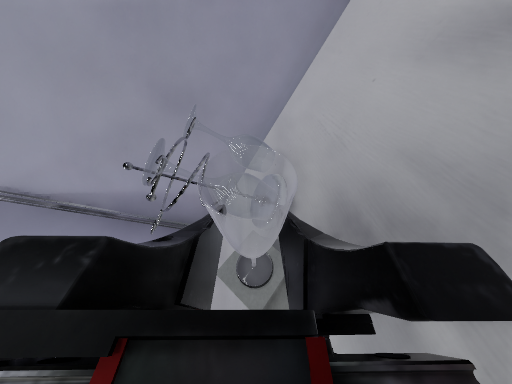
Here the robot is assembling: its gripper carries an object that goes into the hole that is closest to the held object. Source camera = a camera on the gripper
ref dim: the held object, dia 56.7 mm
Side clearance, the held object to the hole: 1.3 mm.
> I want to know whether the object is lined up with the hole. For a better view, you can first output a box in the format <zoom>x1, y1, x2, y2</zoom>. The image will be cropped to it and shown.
<zoom>200, 180, 310, 290</zoom>
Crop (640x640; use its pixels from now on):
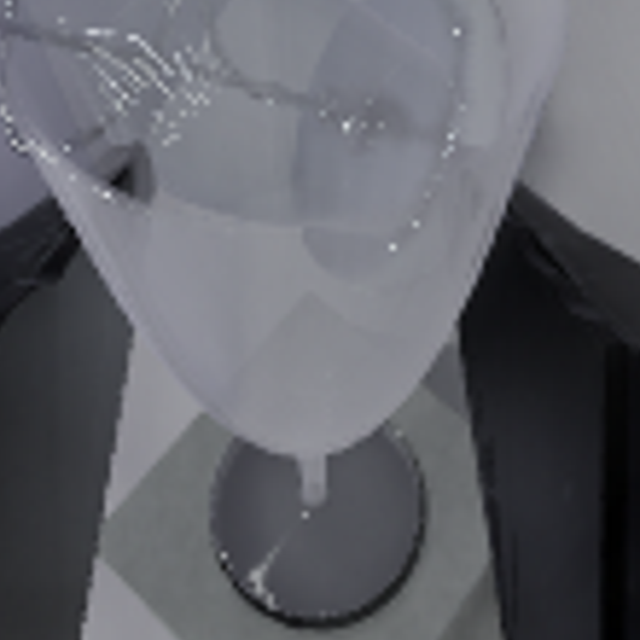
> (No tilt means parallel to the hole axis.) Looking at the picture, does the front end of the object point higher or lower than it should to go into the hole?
lower
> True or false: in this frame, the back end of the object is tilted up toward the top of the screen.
True
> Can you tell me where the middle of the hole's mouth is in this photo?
x=318, y=504
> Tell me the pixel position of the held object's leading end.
x=315, y=497
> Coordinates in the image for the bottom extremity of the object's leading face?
x=314, y=618
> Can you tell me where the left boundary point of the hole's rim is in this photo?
x=209, y=504
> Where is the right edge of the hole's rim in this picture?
x=427, y=504
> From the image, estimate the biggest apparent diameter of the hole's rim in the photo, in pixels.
238 px
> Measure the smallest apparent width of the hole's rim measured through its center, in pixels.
217 px
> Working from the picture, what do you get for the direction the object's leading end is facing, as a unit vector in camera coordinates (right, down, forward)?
[0.01, 0.61, 0.80]
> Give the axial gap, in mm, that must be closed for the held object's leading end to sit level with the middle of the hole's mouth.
Hard to tell when looking along the axis: roughly 0 to 23 mm. A look from the side would settle it.
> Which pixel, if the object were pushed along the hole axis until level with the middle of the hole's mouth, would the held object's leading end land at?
x=315, y=499
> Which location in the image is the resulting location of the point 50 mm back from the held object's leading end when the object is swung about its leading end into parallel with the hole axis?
x=313, y=459
